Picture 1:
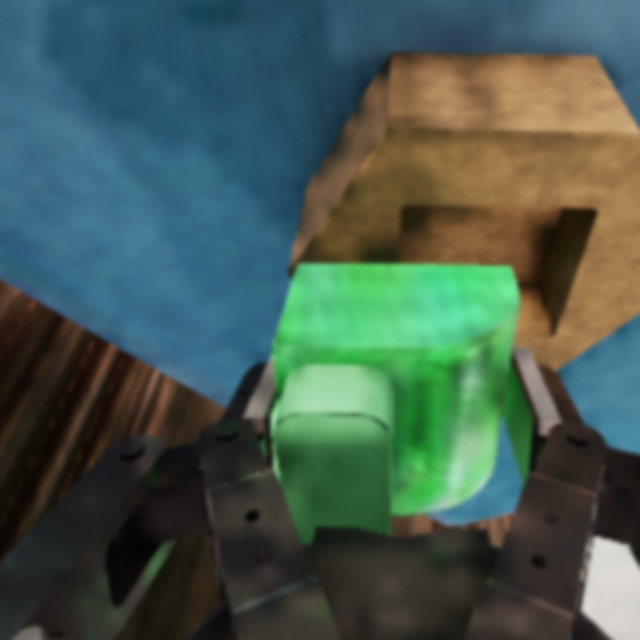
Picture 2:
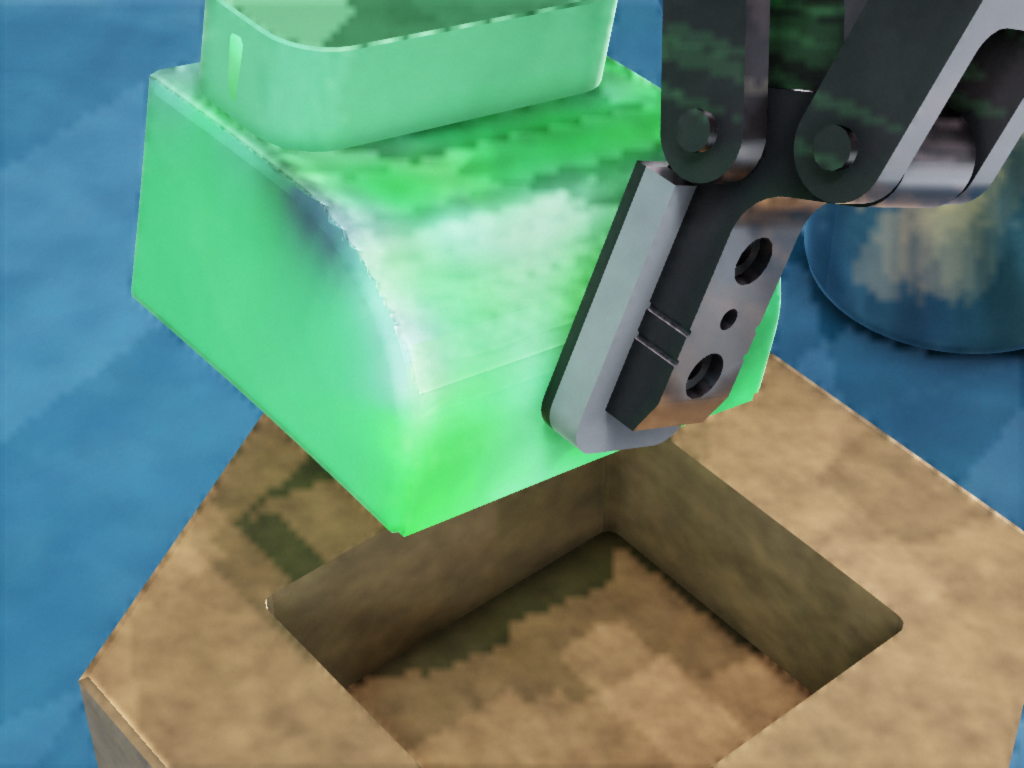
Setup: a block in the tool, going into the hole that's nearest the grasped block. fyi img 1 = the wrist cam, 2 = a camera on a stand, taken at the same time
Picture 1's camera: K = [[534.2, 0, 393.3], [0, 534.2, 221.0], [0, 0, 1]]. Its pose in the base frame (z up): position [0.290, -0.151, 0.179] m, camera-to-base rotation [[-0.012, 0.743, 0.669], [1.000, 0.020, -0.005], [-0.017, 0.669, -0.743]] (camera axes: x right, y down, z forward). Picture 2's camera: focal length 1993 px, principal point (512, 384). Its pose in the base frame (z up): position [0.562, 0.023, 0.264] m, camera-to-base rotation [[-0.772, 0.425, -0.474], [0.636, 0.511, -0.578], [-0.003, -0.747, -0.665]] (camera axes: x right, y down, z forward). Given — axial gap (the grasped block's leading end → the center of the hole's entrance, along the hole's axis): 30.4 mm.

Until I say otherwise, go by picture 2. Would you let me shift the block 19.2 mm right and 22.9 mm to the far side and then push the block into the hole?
Not yet. That move goes the wrong way. Swing the block's rear end 9° left and 8° to the near side, pivoting on its leading end. Shift the block 19.2 mm right and 22.9 mm to the near side. Then slide it straight in.
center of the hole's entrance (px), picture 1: (486, 279)
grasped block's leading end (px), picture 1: (402, 350)
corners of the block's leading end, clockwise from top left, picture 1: (296, 259), (513, 263), (489, 424), (311, 420)
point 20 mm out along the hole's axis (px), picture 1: (493, 324)
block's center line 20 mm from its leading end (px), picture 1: (402, 399)
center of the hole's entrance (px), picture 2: (583, 613)
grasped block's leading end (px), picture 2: (447, 347)
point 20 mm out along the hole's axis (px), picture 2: (586, 514)
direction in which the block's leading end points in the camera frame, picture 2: [-0.16, 0.82, 0.55]
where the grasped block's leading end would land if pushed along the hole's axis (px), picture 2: (452, 500)
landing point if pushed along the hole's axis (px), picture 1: (402, 278)
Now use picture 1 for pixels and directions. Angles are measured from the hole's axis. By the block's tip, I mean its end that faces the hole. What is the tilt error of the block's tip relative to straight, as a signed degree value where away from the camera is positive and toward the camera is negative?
+12°
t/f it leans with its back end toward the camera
true
